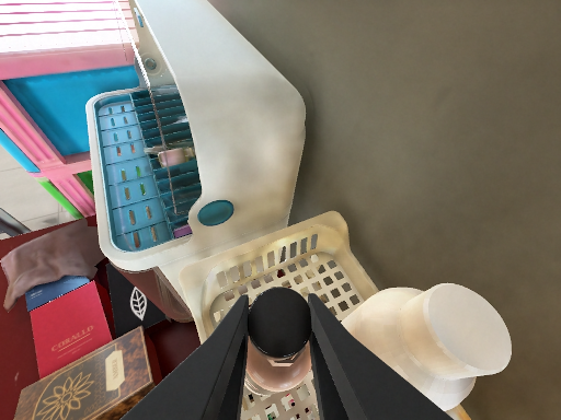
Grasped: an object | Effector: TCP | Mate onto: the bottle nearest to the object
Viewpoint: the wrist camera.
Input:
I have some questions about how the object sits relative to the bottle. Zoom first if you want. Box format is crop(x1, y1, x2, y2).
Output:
crop(230, 280, 340, 390)
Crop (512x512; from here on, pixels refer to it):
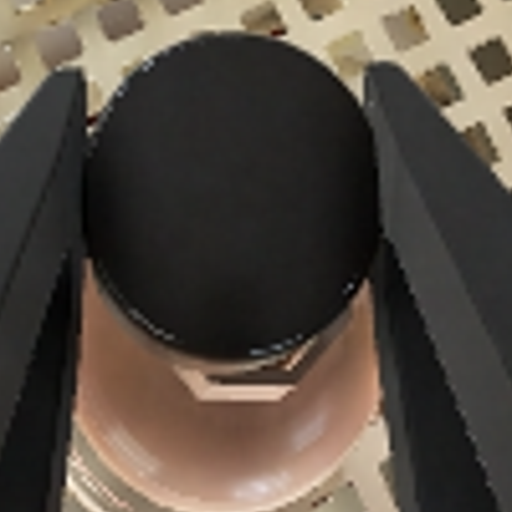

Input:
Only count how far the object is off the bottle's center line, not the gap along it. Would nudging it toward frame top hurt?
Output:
Yes

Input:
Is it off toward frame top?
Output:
Yes

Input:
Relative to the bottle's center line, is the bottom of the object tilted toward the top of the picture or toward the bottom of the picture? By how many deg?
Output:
Up, 4°

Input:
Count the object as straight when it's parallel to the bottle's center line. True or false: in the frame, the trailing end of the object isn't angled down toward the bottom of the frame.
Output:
False

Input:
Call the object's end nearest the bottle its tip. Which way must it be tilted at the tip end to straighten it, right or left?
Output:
left

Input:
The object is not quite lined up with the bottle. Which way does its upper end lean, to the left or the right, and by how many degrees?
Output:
To the left, 4°
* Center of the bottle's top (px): (253, 270)
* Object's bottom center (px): (219, 218)
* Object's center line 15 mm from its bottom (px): (222, 195)
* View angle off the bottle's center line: 11°

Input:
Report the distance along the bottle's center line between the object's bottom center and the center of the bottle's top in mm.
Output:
Hard to tell when looking along the axis: probably 2 to 16 mm. A look from the side would help.
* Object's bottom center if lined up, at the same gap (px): (262, 254)
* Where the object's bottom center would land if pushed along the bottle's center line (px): (213, 236)
